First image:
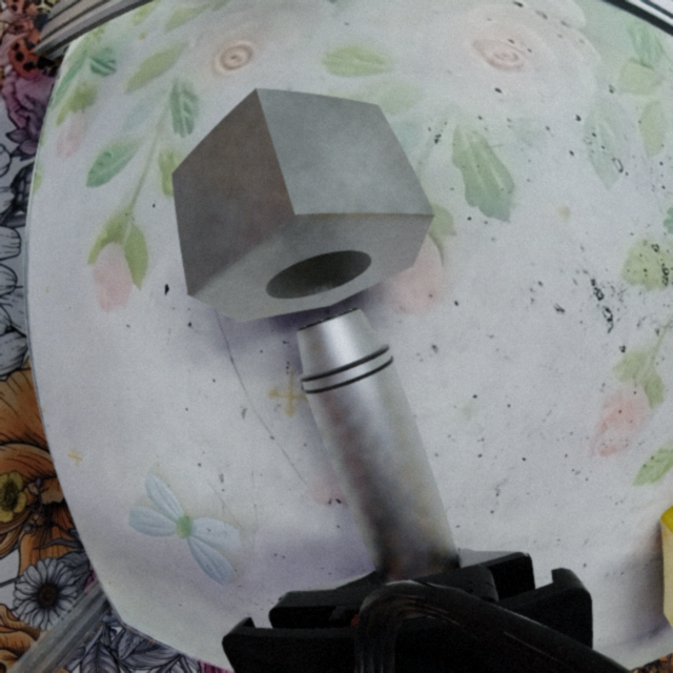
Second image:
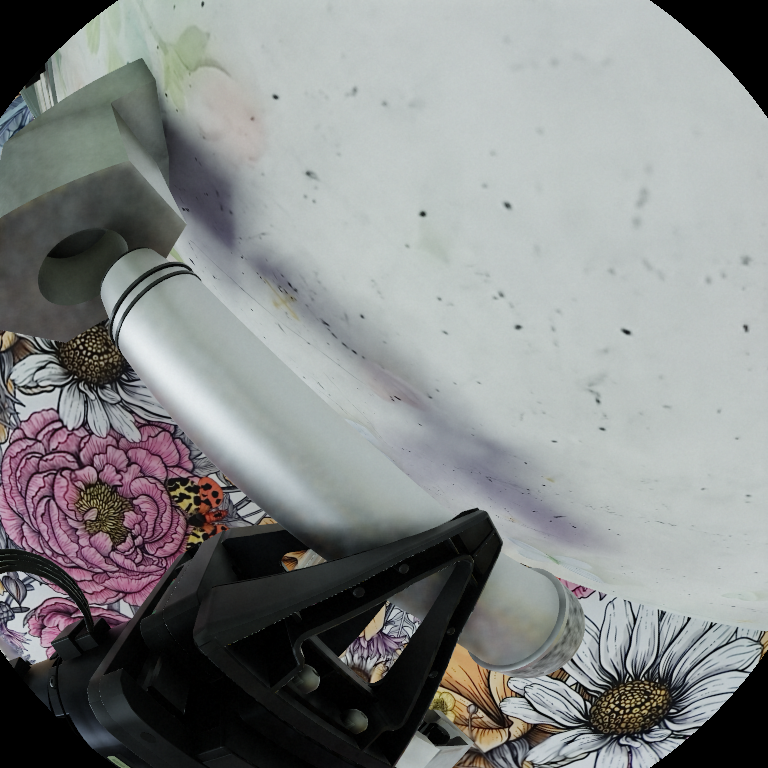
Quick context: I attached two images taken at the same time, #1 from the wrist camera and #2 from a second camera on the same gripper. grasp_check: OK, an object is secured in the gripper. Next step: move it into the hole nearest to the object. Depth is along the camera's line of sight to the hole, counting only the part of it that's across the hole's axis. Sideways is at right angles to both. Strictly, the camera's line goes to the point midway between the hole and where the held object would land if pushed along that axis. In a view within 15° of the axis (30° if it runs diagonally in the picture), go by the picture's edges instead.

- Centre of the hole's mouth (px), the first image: (319, 277)
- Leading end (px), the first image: (327, 318)
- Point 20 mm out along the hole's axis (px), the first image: (337, 335)
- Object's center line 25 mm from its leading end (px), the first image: (351, 383)
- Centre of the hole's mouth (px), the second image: (83, 269)
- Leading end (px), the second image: (129, 276)
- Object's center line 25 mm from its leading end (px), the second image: (167, 324)
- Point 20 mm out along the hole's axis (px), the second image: (97, 314)
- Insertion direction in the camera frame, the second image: [-0.57, -0.82, -0.04]
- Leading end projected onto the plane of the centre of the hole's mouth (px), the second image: (121, 255)
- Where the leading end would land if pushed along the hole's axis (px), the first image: (319, 290)
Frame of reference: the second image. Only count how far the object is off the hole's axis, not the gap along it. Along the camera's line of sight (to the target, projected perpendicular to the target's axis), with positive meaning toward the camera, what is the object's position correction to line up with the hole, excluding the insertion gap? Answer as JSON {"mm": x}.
{"mm": 2.1}
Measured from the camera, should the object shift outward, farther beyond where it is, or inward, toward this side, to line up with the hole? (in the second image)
Inward
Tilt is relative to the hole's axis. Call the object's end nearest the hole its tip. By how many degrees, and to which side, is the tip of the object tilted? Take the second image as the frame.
11.6° to the left
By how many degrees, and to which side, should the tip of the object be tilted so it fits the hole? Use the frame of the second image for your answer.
11.6° to the right
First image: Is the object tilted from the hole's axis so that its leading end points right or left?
Left
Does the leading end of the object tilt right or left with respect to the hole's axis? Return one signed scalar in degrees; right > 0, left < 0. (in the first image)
-2.6
